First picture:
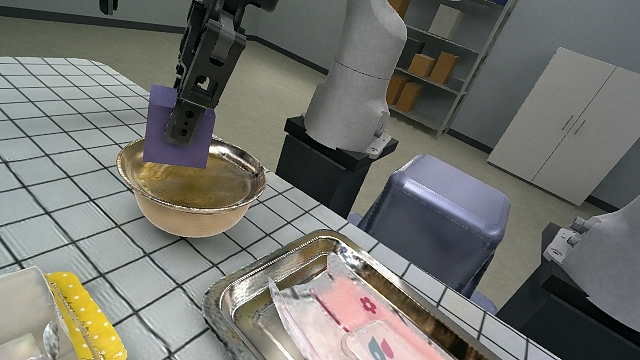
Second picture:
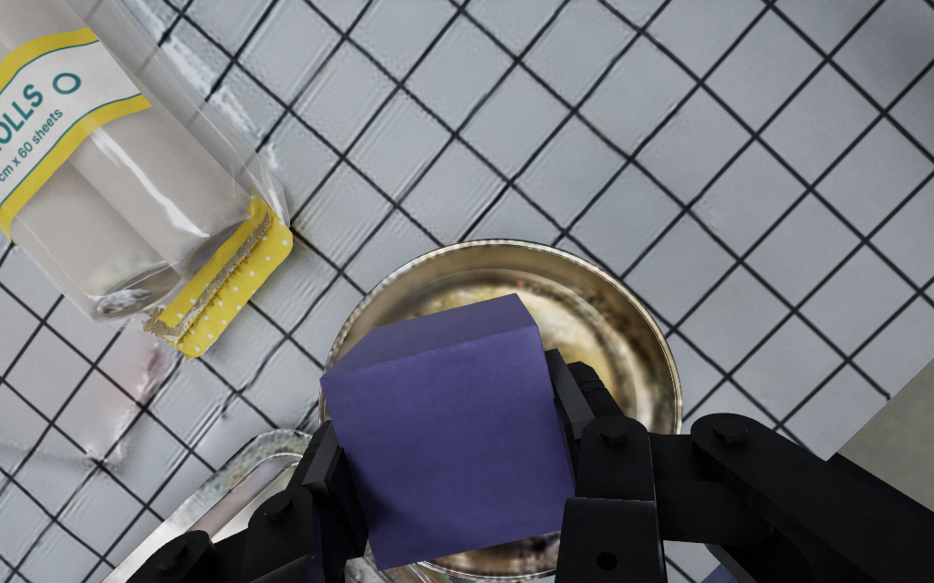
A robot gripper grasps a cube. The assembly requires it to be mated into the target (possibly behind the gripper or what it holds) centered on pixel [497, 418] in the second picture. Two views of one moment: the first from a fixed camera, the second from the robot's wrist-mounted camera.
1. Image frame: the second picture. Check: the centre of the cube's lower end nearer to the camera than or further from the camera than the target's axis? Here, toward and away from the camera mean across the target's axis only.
nearer
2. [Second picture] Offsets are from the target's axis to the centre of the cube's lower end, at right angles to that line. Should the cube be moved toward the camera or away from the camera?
away from the camera
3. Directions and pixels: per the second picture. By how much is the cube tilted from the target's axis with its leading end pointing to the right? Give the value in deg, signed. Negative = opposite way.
-3
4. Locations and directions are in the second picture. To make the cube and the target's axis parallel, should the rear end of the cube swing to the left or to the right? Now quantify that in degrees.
left, 3 degrees
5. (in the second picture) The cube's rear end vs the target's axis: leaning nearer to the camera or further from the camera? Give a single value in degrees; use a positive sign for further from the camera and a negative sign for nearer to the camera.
1
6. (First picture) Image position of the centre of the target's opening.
(198, 166)
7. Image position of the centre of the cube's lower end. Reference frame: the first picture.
(175, 152)
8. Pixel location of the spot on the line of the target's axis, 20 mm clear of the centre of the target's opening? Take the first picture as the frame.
(201, 148)
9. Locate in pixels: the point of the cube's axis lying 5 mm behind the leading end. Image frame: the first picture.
(175, 147)
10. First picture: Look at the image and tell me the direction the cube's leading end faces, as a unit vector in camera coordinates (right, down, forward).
[-0.33, 0.85, 0.42]
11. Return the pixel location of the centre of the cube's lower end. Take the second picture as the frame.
(461, 379)
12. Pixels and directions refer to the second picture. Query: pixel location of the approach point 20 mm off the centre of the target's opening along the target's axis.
(496, 441)
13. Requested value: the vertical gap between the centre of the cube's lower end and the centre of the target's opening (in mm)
17.5 mm
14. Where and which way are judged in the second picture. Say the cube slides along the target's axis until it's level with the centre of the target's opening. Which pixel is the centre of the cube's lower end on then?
(465, 365)
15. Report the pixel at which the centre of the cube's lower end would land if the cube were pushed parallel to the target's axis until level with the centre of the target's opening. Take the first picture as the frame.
(173, 167)
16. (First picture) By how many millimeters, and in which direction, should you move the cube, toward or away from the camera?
9.2 mm away from the camera
